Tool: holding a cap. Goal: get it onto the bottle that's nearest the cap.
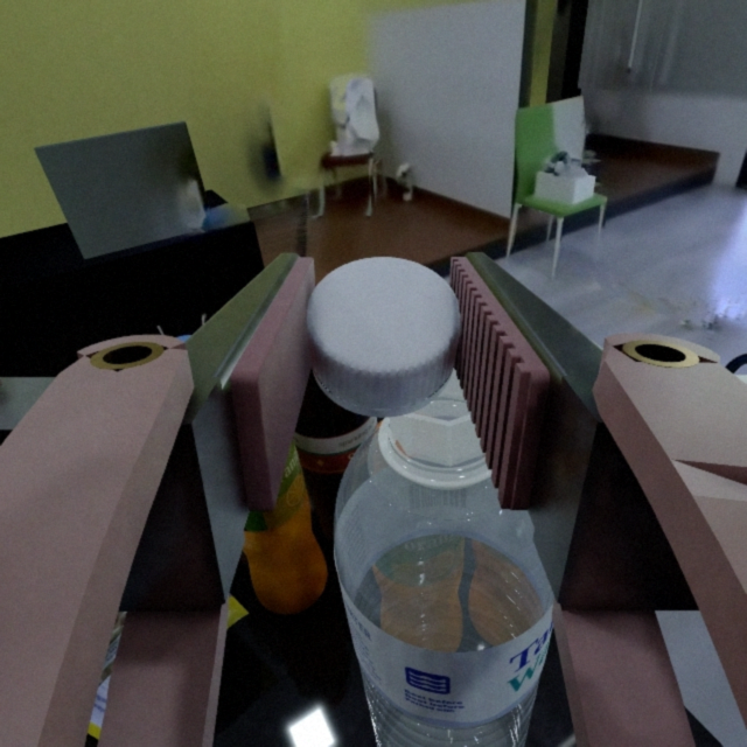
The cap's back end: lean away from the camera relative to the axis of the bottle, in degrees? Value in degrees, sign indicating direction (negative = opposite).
-19.3
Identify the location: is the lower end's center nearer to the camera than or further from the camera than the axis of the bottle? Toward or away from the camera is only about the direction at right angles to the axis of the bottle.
Further
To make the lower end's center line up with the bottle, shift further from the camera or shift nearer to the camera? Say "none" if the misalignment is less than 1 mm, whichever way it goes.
Nearer
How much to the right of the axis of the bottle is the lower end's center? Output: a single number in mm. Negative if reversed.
-13
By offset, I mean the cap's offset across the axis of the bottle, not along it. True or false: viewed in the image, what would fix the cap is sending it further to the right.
True
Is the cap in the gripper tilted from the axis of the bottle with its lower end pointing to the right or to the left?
Left
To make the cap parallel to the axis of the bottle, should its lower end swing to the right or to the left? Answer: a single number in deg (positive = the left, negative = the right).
-5.2
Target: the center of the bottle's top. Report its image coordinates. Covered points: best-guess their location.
(444, 387)
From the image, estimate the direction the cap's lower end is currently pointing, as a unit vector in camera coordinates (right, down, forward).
[0.01, 0.57, 0.82]
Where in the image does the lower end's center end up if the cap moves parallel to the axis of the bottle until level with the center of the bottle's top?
(385, 385)
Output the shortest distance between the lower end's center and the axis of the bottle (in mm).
13
